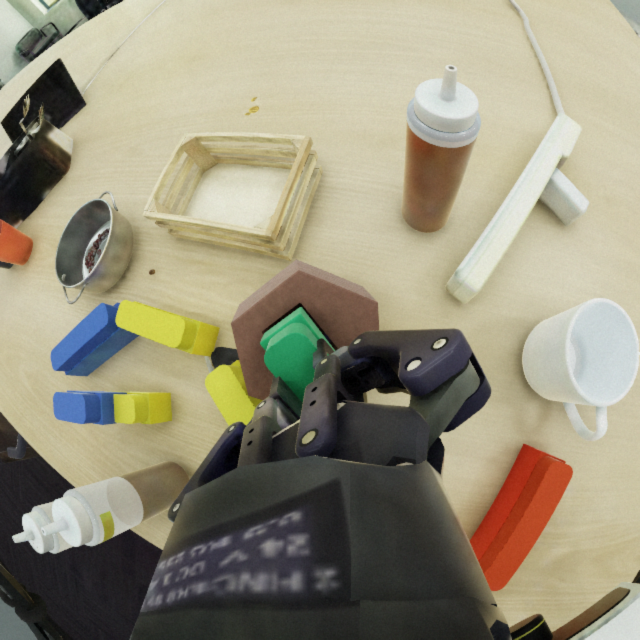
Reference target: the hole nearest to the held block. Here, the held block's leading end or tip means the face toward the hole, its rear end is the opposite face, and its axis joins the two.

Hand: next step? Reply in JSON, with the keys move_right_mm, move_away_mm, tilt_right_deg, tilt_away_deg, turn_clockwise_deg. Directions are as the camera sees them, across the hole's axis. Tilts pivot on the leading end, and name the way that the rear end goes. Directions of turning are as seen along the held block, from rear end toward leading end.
{"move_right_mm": 0.0, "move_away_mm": 0.7, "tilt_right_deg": 3, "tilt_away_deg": 5, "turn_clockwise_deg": -1}
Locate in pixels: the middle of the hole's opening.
[310, 352]
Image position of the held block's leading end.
[310, 357]
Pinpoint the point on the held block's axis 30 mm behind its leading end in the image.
[311, 376]
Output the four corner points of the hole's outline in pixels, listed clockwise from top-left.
[261, 332], [300, 302], [355, 370], [318, 395]
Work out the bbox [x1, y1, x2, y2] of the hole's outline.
[261, 302, 355, 395]
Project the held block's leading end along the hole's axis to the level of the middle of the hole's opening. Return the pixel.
[309, 351]
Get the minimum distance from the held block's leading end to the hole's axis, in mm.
0.7 mm
